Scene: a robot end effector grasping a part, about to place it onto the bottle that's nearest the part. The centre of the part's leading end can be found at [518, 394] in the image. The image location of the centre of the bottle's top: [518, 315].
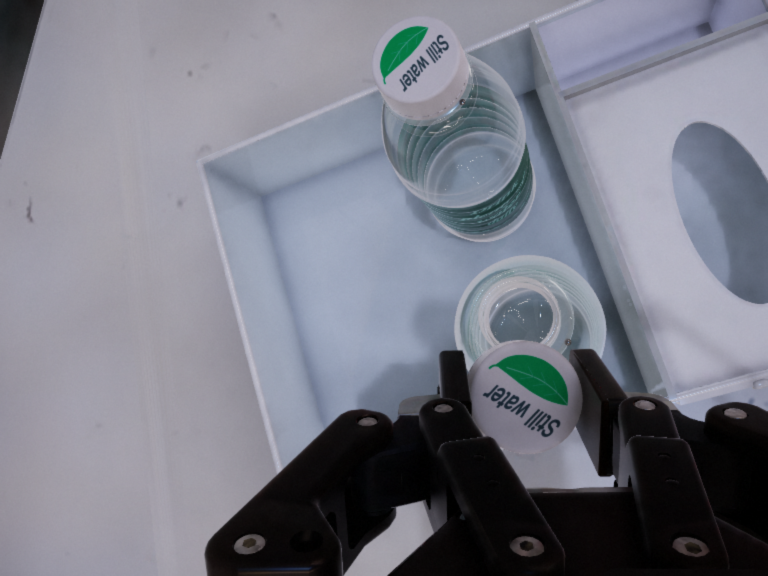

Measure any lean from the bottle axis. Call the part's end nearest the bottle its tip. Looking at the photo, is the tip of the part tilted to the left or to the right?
To the left.
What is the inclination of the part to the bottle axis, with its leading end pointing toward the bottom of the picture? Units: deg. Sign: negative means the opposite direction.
-1
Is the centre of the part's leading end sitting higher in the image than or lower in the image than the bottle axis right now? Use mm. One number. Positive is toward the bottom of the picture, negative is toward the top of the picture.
24
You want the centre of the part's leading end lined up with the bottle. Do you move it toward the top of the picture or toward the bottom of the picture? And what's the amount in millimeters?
24 mm up
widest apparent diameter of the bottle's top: 82 px
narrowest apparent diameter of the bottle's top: 80 px
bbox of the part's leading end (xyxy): [464, 340, 572, 449]
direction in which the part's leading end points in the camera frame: [0.04, 0.11, 0.99]
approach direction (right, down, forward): [0.25, 0.12, 0.96]
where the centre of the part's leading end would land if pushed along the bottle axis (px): [519, 393]
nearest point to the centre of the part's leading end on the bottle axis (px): [516, 314]
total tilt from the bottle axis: 12°
